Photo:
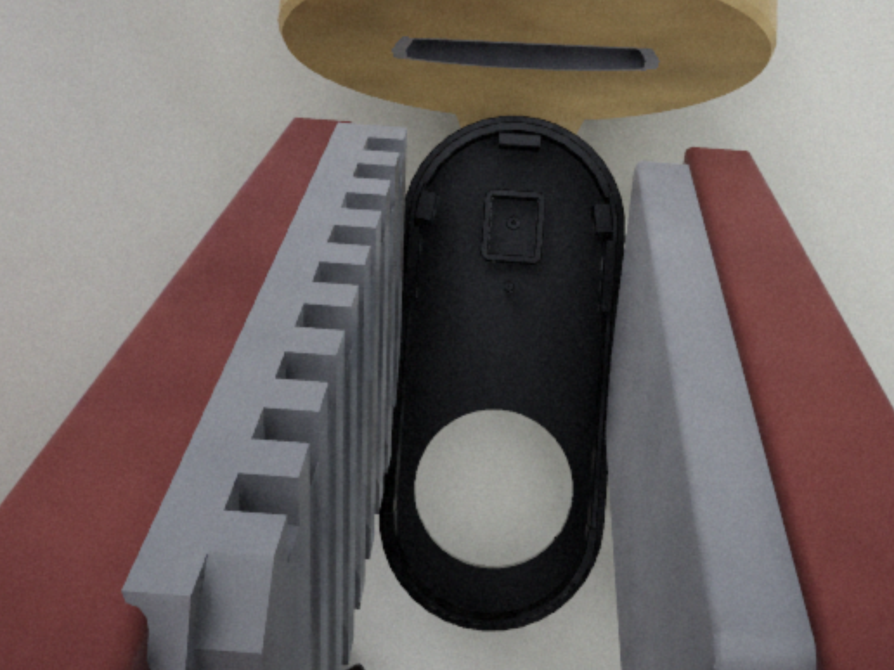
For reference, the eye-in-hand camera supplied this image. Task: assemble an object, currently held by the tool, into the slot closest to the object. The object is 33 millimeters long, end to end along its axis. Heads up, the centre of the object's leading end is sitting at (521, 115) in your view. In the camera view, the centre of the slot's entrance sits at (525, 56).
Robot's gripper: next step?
Tilt the object's back end 5.9 degrees toward the viewer, pivoting on its leading end. Shift the object 1.6 mm away from the viewer. Then push it straight in.
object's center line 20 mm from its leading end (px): (497, 429)
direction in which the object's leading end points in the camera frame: [0.08, -1.00, 0.02]
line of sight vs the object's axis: 80.5 degrees
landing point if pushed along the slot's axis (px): (524, 48)
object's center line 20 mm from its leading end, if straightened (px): (507, 431)
